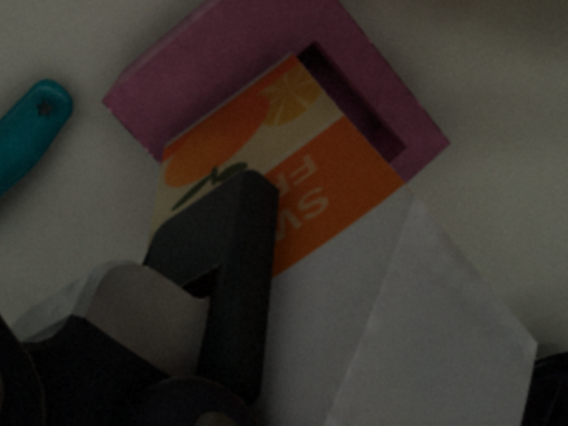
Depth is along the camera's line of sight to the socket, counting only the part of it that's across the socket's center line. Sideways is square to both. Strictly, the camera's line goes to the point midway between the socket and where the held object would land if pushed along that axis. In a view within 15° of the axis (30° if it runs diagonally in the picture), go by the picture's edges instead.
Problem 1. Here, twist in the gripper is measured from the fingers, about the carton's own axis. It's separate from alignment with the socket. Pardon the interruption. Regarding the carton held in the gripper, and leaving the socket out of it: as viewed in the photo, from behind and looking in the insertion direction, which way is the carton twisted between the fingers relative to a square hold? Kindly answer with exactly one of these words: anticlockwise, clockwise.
clockwise

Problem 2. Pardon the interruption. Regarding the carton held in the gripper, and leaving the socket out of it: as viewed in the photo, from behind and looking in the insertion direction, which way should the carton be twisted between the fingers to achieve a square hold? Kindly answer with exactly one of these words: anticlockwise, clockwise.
anticlockwise

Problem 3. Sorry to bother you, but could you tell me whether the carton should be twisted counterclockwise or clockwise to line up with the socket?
Counterclockwise

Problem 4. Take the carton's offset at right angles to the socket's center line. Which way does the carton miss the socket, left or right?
left

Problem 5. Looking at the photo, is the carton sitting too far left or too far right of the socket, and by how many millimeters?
Too far left, 7.0 mm

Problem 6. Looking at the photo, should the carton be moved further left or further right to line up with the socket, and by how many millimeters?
Further right, 7.0 mm

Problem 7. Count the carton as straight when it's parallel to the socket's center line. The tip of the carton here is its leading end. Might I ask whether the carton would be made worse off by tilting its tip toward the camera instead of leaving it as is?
Yes
